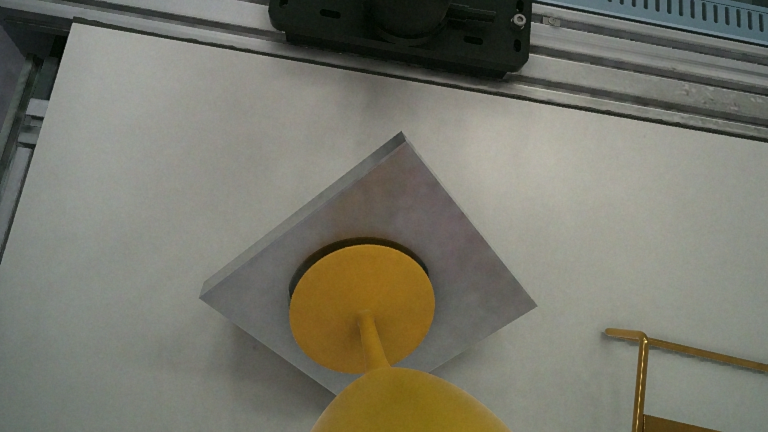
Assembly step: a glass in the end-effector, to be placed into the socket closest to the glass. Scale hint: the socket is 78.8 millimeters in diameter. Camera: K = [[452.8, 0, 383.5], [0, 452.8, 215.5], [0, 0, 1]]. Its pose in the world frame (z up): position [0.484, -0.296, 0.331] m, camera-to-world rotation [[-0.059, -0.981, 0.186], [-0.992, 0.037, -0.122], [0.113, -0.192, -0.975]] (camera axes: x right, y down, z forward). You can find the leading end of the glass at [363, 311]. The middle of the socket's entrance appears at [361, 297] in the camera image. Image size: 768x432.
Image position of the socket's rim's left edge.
[288, 307]

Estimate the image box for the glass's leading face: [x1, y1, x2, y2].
[289, 244, 433, 371]

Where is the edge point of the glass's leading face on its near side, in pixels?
[354, 245]

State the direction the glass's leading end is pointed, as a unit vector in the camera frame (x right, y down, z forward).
[-0.17, -0.33, 0.93]

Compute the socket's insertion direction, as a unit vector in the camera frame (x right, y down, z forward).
[-0.12, -0.51, 0.85]

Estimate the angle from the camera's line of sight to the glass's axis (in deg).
32°

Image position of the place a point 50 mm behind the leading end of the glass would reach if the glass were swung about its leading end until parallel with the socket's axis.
[373, 391]

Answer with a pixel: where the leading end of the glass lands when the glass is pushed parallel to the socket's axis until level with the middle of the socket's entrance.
[361, 297]

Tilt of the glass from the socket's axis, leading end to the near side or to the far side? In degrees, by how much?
far side, 11°

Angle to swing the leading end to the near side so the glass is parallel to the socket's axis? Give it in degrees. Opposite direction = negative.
11

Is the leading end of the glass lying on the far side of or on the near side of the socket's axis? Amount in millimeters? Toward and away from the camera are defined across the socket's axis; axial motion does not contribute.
near side, 0.2 mm

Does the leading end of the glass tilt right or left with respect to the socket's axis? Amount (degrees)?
left, 4°

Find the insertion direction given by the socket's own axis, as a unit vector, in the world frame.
[0.67, 0.00, -0.75]

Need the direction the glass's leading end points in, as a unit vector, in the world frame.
[0.51, 0.04, -0.86]

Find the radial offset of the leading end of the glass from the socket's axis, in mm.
0.4 mm
